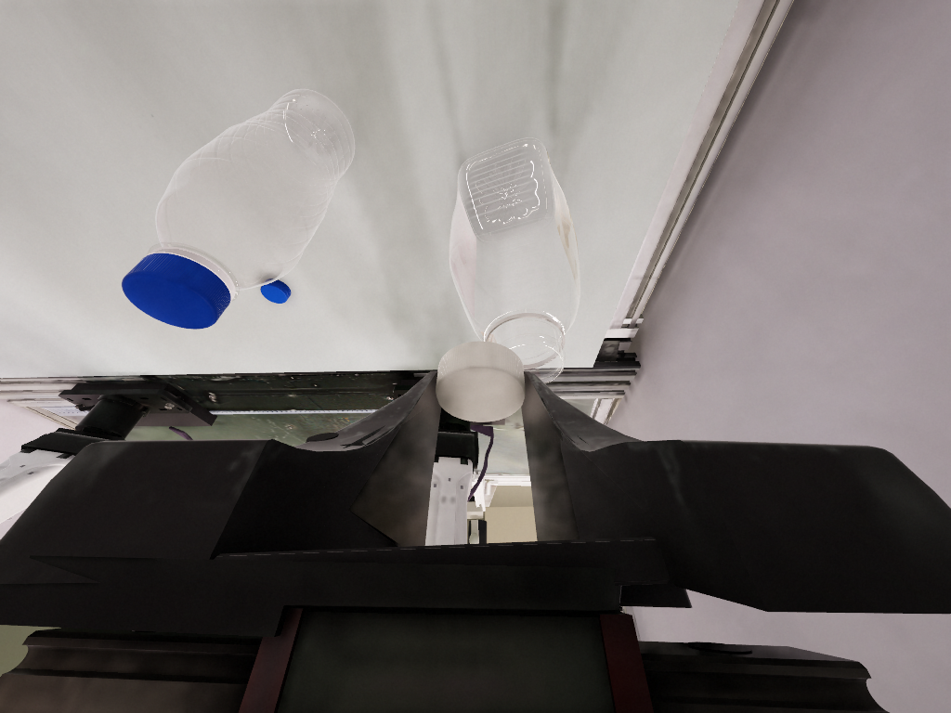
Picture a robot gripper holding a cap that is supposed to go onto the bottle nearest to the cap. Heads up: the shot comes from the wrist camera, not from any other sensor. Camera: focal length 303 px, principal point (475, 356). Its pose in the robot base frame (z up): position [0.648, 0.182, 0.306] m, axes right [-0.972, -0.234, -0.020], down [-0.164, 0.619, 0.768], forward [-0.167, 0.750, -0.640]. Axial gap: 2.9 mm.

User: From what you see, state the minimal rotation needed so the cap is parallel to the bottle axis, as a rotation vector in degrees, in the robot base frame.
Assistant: [-6, -2, 0]
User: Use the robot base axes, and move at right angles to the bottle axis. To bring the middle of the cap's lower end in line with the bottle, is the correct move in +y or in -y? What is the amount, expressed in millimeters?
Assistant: -y, 6.0 mm
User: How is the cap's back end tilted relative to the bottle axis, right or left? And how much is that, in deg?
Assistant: 0°
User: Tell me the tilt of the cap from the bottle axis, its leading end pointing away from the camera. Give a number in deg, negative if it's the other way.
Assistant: 6
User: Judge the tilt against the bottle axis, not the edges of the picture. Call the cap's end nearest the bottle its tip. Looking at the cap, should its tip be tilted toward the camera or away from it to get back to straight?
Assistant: toward
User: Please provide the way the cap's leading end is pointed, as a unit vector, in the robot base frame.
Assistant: [-0.03, 0.10, -0.99]
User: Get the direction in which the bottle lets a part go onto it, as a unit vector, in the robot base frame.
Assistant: [0.00, 0.00, -1.00]
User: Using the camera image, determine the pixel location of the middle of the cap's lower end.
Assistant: (480, 372)
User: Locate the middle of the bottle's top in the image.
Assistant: (526, 368)
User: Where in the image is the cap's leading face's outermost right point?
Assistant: (524, 370)
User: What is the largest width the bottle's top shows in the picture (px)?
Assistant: 75 px
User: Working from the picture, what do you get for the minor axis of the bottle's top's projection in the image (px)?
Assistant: 45 px
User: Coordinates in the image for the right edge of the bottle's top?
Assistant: (564, 366)
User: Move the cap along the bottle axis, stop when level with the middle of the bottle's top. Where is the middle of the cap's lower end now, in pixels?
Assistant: (480, 368)
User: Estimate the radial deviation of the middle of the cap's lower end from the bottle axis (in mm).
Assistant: 23.3 mm
